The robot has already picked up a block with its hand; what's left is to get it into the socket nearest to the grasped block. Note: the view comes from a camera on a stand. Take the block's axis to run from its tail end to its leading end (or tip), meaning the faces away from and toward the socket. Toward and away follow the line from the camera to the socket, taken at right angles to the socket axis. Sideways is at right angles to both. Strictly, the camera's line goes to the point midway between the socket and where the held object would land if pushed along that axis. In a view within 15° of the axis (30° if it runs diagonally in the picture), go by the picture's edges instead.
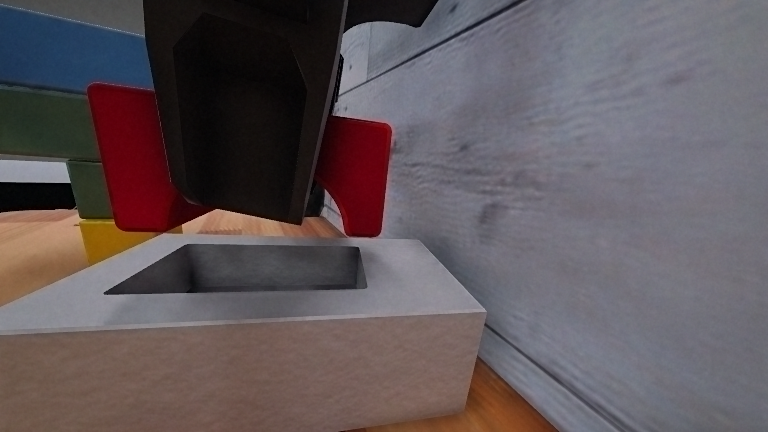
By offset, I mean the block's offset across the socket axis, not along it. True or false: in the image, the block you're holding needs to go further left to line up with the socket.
True
